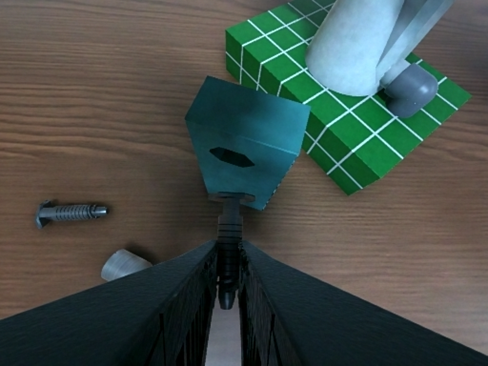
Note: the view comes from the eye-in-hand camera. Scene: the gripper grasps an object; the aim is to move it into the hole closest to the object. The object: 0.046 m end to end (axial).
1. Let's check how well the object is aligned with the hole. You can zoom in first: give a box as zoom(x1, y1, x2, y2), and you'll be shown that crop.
zoom(120, 120, 360, 360)
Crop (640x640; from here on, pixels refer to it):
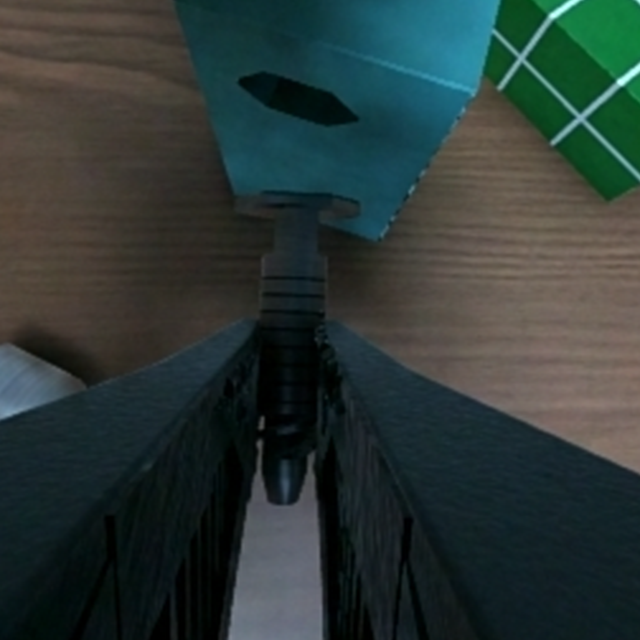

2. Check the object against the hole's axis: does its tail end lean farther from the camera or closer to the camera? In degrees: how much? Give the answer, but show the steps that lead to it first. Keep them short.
If it were straight, the object would be seen about 73° from end-on
It's seen about 78° from end-on
Its tail end leans 78 - 73 = 5° farther from the camera, so its leading end points closer to the camera
Answer: farther, 5°

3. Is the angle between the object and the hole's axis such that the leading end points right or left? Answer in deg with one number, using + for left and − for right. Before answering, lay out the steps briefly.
Leading end at x=298, y=197
30 mm back along its center line: x=288, y=384
If it were straight, that would be at x=233, y=376
The difference has a component of 55.9 px right
At about 6.46 px/mm, that's 55.9 / 6.46 = 8.7 mm
Its tail end leans asin(8.7 / 30) = 17° that way, so its leading end points left
Answer: 17
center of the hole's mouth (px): x=297, y=100
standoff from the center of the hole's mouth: 17.6 mm
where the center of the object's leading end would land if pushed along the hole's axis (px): x=329, y=111
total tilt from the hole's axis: 17°
